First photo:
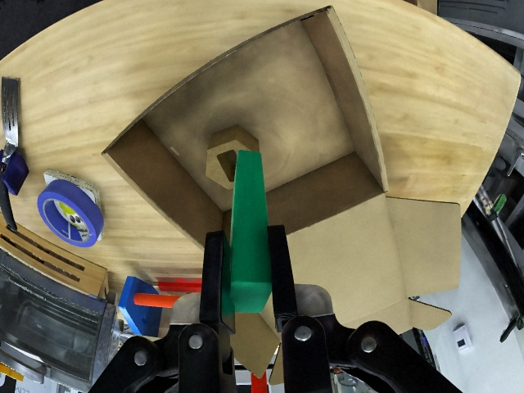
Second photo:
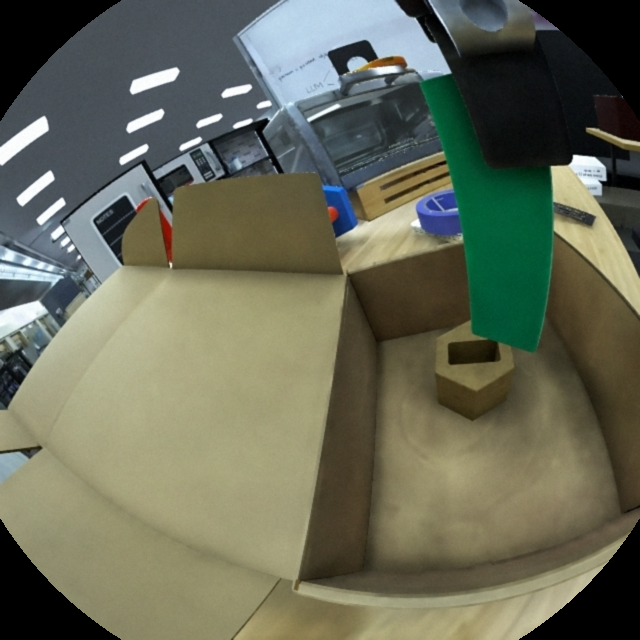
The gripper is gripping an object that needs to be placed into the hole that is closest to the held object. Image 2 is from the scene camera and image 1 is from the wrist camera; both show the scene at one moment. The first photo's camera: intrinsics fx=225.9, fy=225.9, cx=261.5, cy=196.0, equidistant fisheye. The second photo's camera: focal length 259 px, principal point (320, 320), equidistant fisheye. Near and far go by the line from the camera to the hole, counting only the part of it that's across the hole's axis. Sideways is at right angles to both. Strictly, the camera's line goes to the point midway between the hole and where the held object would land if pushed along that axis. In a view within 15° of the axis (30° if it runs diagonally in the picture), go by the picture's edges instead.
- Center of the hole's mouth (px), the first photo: (231, 166)
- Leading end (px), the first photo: (246, 169)
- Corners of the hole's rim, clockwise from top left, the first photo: (215, 155), (233, 148), (246, 177), (229, 182)
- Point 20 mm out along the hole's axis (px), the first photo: (230, 180)
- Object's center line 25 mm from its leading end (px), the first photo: (246, 193)
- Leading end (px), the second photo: (507, 330)
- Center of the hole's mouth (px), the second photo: (473, 351)
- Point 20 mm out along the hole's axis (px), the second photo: (473, 325)
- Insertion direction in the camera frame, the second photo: [0.40, 0.72, 0.56]
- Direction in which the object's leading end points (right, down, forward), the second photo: [0.40, 0.73, 0.56]
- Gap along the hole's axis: 33.5 mm
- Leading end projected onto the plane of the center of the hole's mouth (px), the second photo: (499, 378)
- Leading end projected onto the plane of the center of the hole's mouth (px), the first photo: (246, 146)
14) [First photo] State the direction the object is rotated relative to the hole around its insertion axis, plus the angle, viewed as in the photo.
clockwise, 28°
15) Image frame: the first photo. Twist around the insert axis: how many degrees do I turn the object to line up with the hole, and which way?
28°, counterclockwise
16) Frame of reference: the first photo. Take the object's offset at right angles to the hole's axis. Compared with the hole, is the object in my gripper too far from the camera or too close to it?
It's too close to the camera.
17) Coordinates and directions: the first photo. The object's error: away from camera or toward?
Toward the camera.
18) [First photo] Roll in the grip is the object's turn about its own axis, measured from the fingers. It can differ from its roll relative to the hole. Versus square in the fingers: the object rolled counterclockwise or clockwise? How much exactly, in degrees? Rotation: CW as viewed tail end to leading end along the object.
15° clockwise
